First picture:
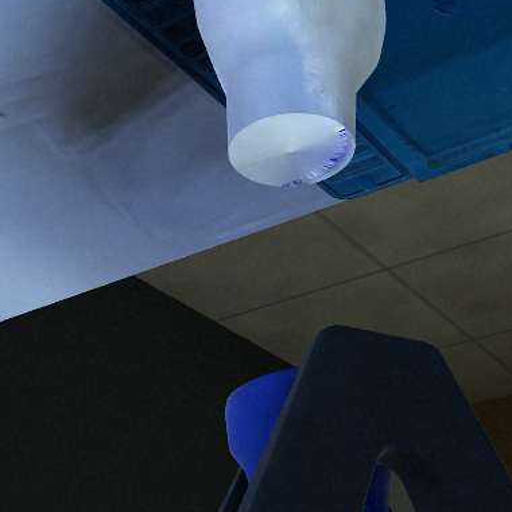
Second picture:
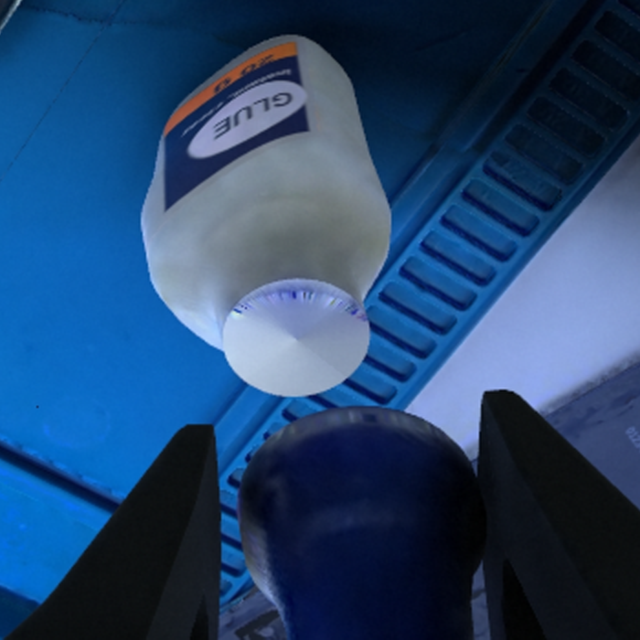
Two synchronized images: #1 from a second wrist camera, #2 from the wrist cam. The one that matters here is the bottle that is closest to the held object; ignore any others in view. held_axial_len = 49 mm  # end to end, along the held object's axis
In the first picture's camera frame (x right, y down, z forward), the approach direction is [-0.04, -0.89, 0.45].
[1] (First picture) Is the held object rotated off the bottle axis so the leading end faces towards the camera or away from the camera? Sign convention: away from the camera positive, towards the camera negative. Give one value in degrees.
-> -1.2
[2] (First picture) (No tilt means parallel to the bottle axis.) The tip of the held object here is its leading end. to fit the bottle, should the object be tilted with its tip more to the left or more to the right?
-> right
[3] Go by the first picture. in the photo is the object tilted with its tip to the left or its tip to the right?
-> left
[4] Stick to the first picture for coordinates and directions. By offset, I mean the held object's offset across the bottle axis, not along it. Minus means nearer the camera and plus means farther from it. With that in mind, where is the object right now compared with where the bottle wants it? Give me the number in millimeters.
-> +5.2 mm
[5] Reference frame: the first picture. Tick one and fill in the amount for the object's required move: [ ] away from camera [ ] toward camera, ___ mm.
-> Toward camera, 5.2 mm
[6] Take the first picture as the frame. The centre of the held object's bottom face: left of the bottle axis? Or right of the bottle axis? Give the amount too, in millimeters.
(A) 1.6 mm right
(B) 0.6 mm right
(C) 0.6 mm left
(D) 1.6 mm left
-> A
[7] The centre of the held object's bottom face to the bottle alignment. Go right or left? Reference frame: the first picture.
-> left
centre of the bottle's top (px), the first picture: (290, 152)
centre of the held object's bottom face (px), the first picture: (313, 396)
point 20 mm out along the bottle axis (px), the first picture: (296, 285)
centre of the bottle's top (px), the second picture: (295, 340)
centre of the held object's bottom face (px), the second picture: (357, 498)
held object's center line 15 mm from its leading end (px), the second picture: (375, 613)
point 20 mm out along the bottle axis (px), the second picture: (305, 446)
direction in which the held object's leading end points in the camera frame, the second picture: [-0.08, -0.33, 0.94]
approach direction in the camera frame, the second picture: [-0.08, -0.38, 0.92]
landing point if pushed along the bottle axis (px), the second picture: (330, 313)
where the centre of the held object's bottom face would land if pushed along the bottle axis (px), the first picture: (303, 173)
